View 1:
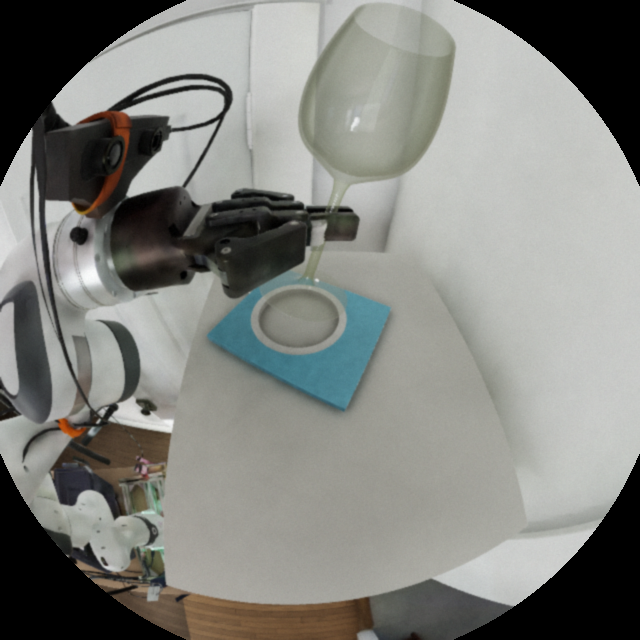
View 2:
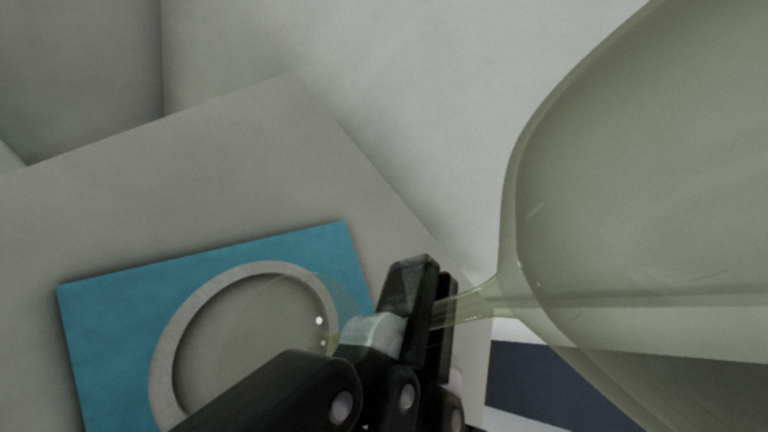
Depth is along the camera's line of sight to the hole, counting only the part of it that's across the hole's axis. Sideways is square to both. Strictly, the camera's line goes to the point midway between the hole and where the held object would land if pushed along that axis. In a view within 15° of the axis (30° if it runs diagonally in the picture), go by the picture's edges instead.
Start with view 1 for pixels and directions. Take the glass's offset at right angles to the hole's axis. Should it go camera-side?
No.
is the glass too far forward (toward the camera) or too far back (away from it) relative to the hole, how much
too far forward, 8.3 mm
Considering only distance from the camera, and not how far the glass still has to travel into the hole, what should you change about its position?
Move it farther from the camera
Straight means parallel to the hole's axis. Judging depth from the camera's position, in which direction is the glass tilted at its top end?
Away from the camera's position
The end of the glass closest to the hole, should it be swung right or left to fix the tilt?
It should be swung right.
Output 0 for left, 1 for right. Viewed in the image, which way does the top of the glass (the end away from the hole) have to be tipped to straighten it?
0
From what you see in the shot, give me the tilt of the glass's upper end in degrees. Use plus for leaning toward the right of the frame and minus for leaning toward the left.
15°
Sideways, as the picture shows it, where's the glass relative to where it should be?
Too far right
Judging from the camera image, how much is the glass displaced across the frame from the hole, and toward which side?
5.3 mm toward the right
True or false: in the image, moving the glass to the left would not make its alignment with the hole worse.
True
